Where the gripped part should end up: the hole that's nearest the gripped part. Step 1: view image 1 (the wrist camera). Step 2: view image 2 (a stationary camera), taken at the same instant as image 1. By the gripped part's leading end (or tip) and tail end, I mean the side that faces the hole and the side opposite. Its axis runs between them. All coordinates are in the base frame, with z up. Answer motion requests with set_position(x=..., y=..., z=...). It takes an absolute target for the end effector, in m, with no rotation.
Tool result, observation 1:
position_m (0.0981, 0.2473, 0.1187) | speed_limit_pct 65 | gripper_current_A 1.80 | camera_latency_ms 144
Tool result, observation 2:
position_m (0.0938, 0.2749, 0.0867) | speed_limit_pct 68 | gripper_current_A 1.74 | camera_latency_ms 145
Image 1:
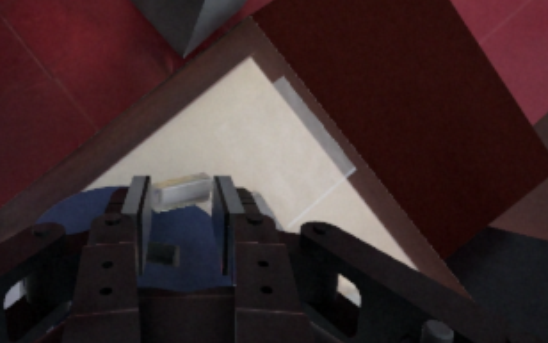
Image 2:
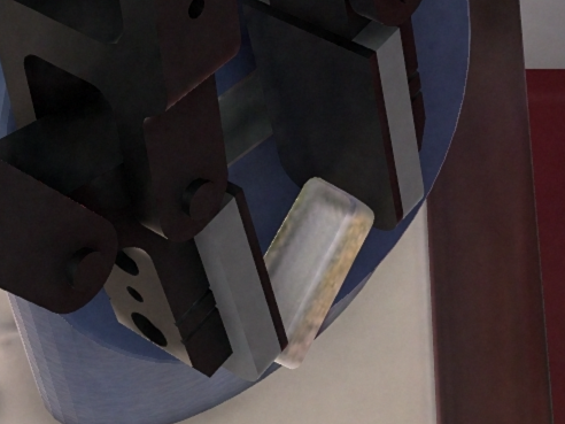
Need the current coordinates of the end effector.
(0.0938, 0.2749, 0.0867)
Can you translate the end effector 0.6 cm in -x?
set_position(x=0.0878, y=0.2749, z=0.0867)
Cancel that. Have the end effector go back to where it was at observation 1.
set_position(x=0.0981, y=0.2473, z=0.1187)
